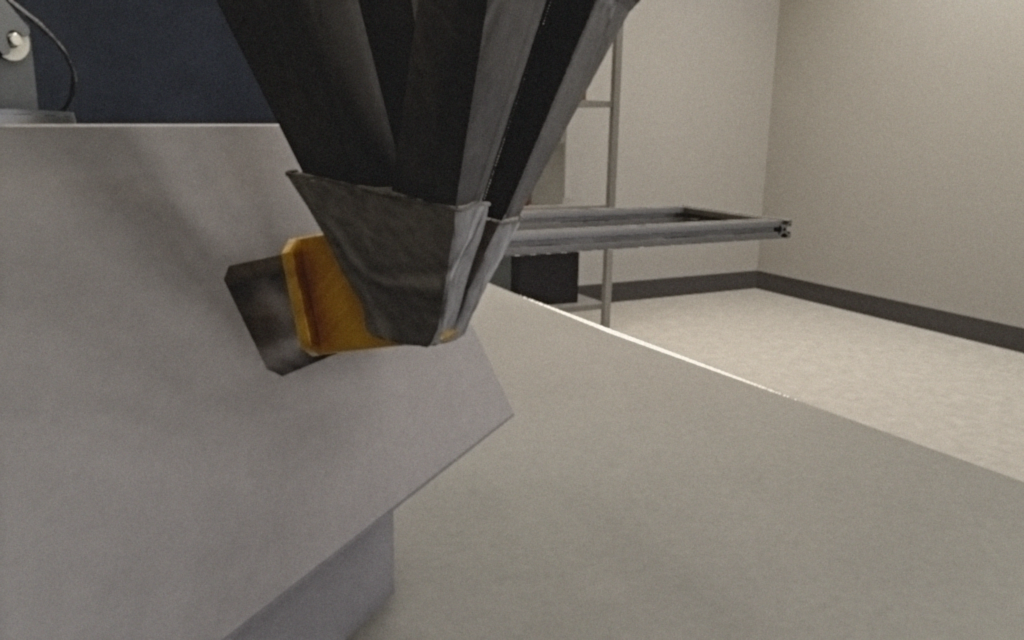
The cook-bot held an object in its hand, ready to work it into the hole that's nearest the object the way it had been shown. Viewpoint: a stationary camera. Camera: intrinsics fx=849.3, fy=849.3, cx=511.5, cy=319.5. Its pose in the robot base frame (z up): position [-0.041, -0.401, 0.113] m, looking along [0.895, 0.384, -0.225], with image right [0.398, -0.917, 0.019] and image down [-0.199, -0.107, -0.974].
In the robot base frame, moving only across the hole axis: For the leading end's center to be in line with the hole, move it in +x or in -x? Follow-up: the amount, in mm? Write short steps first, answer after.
Move down in the image ≈ -0.1 mm, along [0.13, -0.48, -0.87]
Move away from the camera ≈ -0.1 mm, along [0.99, 0.06, 0.11]
x: -0.1 × 0.13 + -0.1 × 0.99 = -0.1 mm
Answer: -x, 0.1 mm

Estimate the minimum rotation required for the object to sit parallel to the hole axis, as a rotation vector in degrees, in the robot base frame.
[-17, -1, -2]

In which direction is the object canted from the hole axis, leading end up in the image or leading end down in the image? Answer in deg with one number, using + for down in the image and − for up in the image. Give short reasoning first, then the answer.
Leading end at (348, 284)
10 mm back along its center line: (402, 277)
If it were straight, that would be at (394, 259)
The difference has a component of 18.8 px down in the image
At about 6.37 px/mm, that's 18.8 / 6.37 = 3.0 mm
Its tail end leans asin(3.0 / 10) = 17° that way, so its leading end points up in the image
Answer: -17

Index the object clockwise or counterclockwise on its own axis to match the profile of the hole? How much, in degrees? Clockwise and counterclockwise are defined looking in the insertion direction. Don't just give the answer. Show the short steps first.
Across its leading end, its midline runs from (338, 231) to (359, 337)
Matched to the hole, that would run from (337, 231) to (359, 337)
So it's rolled about 1° clockwise
Answer: counterclockwise, 1°

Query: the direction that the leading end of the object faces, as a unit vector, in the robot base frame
[-0.05, 0.98, -0.21]

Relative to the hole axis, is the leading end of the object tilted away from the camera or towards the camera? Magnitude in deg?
towards, 1°

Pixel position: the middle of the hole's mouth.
(313, 303)

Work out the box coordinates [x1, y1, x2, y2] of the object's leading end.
[277, 223, 405, 360]

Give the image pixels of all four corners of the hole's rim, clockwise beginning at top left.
(218, 268), (346, 240), (389, 331), (272, 380)

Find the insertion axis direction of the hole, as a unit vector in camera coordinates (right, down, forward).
[-0.81, 0.38, 0.44]

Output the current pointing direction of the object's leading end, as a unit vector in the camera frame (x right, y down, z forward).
[-0.92, 0.11, 0.38]

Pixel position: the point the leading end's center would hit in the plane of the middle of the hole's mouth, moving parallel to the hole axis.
(313, 303)
